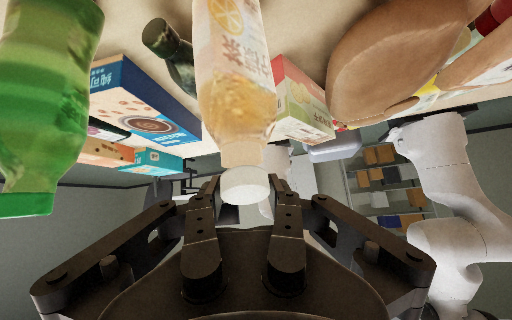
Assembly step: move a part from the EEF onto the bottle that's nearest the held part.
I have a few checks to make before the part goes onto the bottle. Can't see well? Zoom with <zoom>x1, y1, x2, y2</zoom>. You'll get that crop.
<zoom>190, 130, 290, 230</zoom>
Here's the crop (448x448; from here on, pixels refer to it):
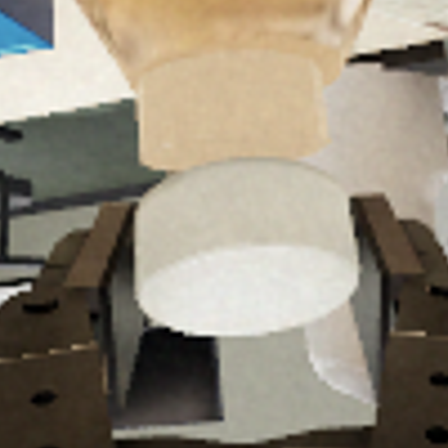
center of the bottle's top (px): [236, 154]
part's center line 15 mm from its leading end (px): [249, 286]
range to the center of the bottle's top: 14.7 cm
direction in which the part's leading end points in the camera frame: [-0.12, -0.83, 0.55]
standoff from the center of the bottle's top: 9.0 mm
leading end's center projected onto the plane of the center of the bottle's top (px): [238, 164]

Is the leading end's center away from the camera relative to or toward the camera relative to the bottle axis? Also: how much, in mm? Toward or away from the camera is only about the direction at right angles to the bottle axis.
Can't tell exactly from this view: somewhere between 4.0 mm away and 20.0 mm away. A closer look or another angle would help.

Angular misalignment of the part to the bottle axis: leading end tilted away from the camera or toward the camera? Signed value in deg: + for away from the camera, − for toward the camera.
20.1

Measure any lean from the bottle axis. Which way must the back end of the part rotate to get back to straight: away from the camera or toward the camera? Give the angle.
Away from the camera, 20.1°
